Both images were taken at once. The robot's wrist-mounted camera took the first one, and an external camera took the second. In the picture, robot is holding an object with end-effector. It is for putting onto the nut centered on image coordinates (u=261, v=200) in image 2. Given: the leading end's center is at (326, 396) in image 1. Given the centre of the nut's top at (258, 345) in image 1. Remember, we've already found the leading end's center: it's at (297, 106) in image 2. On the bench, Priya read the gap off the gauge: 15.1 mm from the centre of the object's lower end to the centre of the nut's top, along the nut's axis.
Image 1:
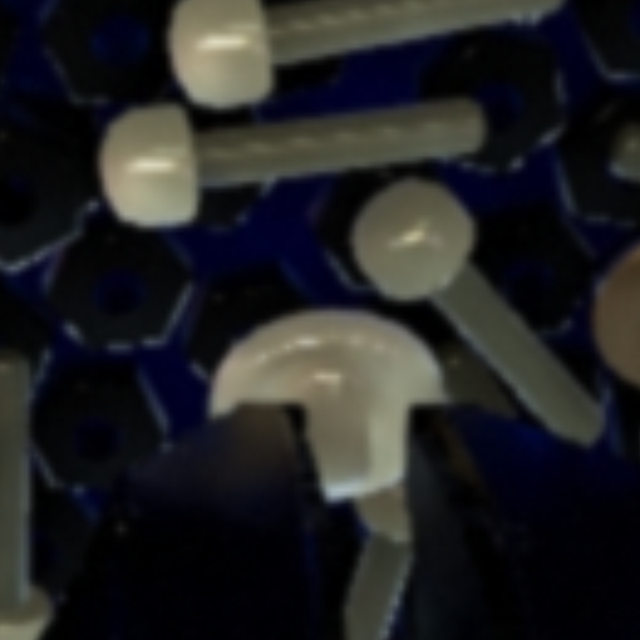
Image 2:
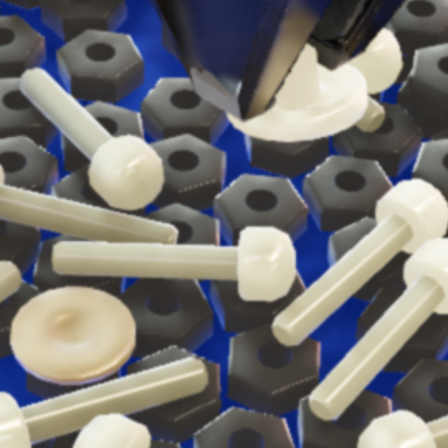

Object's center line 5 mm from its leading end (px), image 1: (332, 467)
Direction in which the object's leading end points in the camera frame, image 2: [0.04, 0.82, 0.57]
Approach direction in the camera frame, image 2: [-0.10, 0.69, 0.72]
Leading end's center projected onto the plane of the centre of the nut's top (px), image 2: (287, 238)
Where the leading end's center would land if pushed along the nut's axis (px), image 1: (291, 264)
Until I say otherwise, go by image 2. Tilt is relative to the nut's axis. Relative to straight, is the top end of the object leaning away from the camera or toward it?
It leans 11 degrees away from the camera.
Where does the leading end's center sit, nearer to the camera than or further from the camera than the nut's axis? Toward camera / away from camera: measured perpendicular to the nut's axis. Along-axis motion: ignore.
Nearer
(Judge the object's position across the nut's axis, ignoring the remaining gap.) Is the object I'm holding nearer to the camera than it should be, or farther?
It's nearer than it should be.
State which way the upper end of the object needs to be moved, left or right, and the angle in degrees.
Right, 8 degrees
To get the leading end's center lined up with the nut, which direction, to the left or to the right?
Left
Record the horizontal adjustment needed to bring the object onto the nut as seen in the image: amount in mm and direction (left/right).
2.6 mm left
